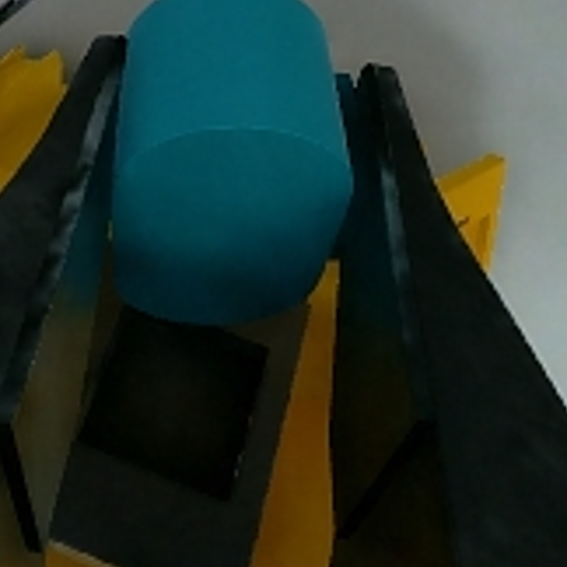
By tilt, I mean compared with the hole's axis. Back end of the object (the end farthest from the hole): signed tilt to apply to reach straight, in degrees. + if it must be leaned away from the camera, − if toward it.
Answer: -4.4°

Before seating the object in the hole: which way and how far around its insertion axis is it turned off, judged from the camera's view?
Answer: counterclockwise 19.5°

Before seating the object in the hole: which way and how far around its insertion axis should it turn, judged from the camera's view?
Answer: clockwise 19.5°

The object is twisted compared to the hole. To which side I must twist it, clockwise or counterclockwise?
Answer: Clockwise

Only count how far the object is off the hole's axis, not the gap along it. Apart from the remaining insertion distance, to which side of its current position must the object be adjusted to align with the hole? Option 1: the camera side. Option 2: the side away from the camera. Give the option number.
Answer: 1

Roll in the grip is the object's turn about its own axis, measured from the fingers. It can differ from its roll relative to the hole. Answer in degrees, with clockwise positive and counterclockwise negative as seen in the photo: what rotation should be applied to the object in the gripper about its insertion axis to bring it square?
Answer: +6.1°

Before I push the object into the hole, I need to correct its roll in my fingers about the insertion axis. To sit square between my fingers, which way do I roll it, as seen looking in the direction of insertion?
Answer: Clockwise

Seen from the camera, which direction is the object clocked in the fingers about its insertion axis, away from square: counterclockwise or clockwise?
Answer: counterclockwise

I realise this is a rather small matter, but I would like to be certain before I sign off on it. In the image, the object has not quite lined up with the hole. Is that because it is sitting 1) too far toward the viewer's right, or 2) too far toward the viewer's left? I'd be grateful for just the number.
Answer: 1
